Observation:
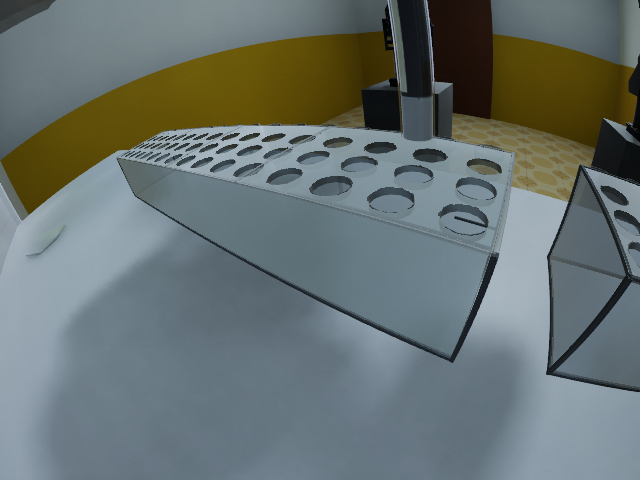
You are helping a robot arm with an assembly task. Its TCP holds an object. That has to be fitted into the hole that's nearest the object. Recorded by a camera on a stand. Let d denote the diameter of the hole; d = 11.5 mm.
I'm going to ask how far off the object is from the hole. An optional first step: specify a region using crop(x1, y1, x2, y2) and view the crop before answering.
crop(270, 0, 530, 260)
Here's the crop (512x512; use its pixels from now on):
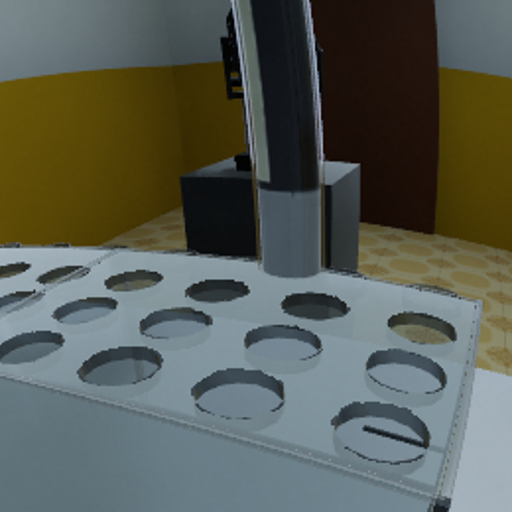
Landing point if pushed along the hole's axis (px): (290, 339)
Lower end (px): (291, 268)
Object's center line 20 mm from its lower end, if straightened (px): (287, 127)
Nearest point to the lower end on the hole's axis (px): (283, 271)
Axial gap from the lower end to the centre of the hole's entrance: 1.1 cm
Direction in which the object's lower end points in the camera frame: [0.17, 0.76, 0.63]
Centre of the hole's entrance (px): (283, 342)
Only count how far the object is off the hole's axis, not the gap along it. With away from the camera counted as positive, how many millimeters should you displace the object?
-1 mm
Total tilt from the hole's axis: 1°
